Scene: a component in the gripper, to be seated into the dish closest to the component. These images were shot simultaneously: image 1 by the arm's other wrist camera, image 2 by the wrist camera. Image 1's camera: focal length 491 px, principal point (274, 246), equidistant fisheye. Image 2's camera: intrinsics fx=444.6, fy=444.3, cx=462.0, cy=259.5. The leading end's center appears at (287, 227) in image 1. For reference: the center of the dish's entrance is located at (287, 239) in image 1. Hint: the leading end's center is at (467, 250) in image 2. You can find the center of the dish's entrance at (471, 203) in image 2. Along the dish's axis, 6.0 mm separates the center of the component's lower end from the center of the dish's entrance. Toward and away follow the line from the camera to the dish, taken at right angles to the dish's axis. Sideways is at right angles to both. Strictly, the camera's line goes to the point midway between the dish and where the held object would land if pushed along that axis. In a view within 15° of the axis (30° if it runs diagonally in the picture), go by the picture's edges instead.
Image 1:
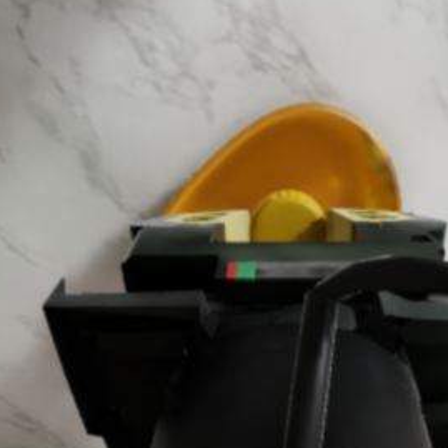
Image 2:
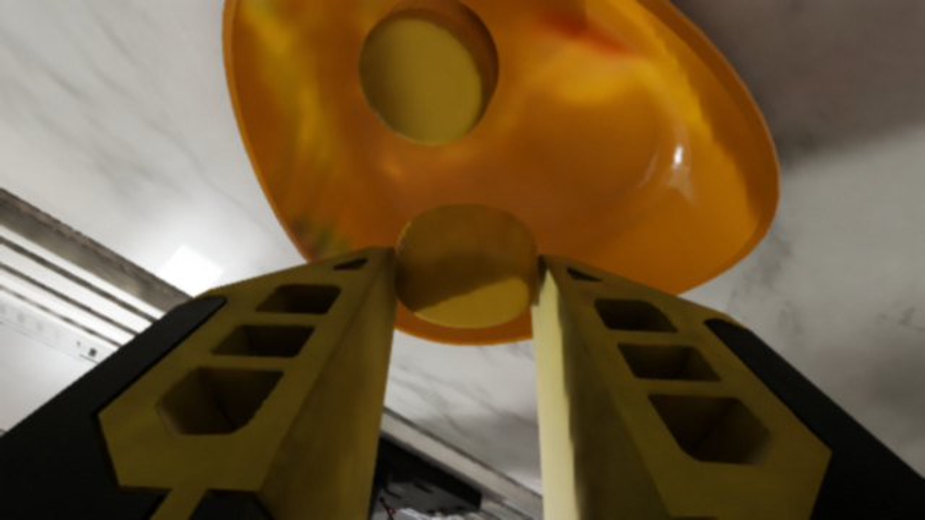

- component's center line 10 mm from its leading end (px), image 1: (287, 234)
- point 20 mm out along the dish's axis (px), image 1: (296, 262)
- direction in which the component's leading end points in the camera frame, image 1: [0.02, -0.31, 0.95]
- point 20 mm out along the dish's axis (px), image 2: (449, 268)
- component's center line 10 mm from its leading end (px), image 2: (465, 288)
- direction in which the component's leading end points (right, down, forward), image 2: [0.04, -0.81, 0.59]
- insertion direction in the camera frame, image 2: [0.22, -0.69, 0.69]
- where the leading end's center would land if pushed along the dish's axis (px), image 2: (472, 232)
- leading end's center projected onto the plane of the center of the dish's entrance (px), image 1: (285, 221)

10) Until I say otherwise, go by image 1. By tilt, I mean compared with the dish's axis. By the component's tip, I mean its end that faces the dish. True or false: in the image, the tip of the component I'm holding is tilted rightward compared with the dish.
True

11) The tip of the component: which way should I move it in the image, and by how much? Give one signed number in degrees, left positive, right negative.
7°

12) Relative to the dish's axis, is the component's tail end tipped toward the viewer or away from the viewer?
toward

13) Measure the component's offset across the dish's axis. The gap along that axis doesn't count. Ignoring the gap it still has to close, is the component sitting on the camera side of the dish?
Yes

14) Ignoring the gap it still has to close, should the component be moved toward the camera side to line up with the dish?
No

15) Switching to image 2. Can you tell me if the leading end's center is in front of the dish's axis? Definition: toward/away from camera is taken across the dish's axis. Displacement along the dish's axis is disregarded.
no

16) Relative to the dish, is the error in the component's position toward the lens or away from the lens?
Away from the lens

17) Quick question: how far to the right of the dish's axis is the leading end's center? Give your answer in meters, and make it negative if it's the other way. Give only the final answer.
0.0023

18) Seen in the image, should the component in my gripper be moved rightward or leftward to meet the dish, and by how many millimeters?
Leftward, 2.3 mm
